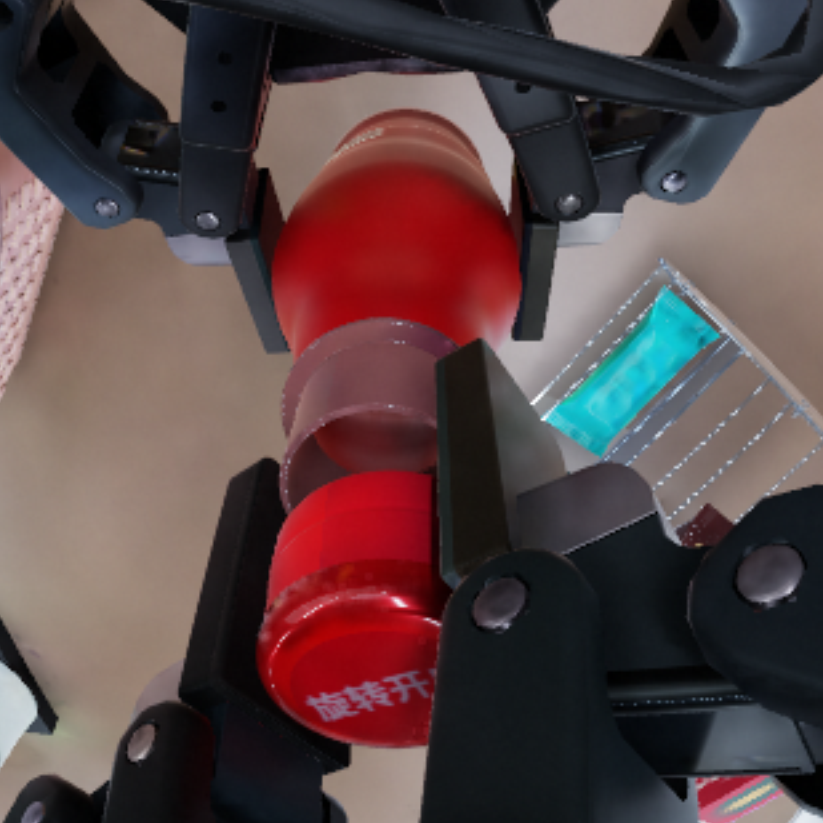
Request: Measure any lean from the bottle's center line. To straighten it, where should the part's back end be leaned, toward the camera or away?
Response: It should be leaned toward the camera.

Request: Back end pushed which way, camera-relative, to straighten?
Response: Toward the camera.

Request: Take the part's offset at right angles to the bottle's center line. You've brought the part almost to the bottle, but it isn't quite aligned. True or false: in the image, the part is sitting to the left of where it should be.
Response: False

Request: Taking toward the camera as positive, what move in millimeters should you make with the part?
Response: 7.6 mm

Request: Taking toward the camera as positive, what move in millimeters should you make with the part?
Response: 7.6 mm
